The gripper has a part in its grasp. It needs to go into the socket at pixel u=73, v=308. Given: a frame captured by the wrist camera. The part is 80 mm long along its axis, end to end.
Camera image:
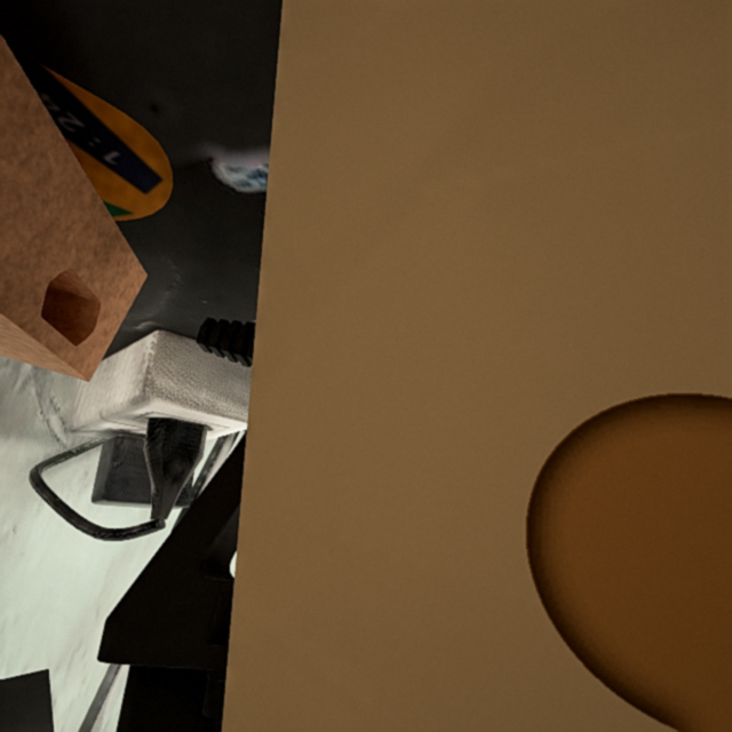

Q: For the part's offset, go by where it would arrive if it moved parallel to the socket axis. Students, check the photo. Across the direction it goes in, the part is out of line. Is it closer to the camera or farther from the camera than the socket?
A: Farther
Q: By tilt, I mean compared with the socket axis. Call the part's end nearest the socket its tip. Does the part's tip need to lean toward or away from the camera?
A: It needs to lean toward the camera.
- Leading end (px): [206, 334]
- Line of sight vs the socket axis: 57°
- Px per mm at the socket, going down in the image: 3.7
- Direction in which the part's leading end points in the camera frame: [-0.96, -0.22, 0.18]
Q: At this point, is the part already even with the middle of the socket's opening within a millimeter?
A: No
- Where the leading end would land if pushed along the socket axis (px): [117, 308]
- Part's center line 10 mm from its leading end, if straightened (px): [236, 343]
